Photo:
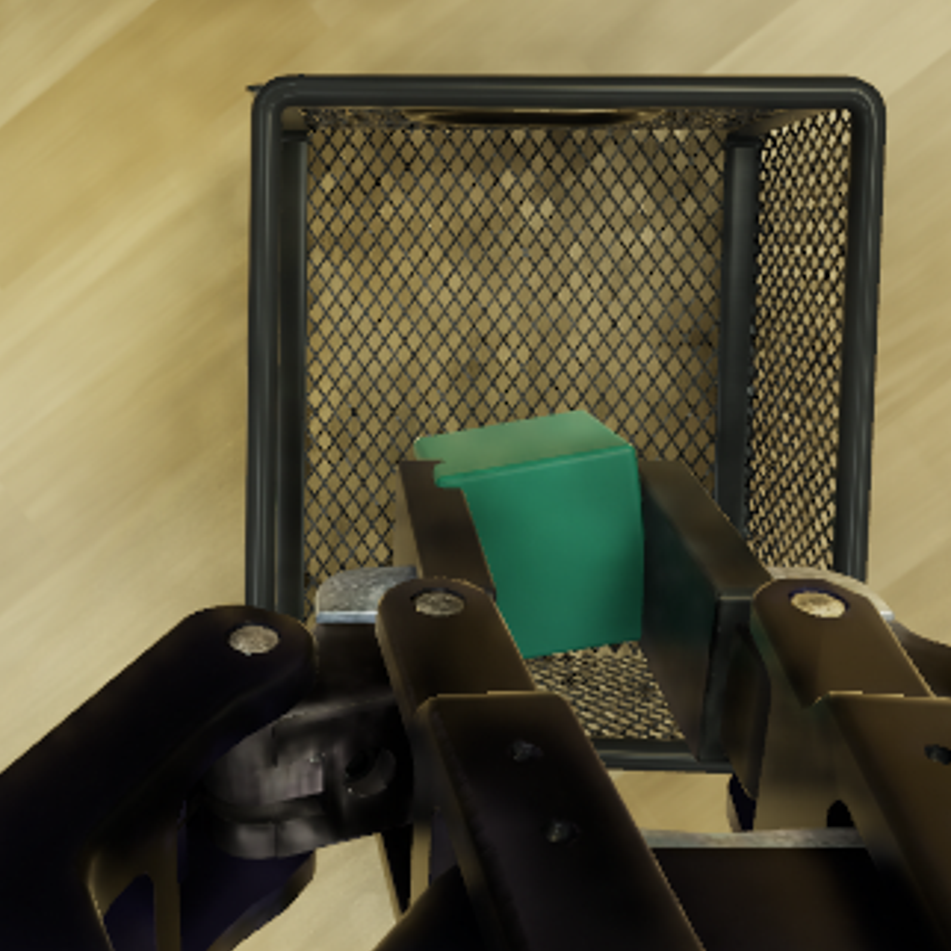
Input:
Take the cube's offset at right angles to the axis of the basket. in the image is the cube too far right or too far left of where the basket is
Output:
too far left
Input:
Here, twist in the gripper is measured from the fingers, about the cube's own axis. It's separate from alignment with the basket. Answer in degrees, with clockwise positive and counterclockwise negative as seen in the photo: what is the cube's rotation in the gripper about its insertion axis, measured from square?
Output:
-9°
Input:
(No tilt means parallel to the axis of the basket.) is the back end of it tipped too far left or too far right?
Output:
right
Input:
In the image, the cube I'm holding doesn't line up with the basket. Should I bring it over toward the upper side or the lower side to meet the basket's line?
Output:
upper
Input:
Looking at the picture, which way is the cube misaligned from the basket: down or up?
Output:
Down
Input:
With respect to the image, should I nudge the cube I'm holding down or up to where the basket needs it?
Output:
up
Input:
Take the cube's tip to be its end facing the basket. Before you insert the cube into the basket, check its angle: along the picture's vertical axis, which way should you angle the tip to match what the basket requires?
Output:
Down
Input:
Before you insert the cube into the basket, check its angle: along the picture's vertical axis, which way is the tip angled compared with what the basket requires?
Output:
Up
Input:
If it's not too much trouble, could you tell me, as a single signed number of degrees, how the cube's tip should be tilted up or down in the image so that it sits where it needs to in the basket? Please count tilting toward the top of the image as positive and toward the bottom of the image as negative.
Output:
-5°
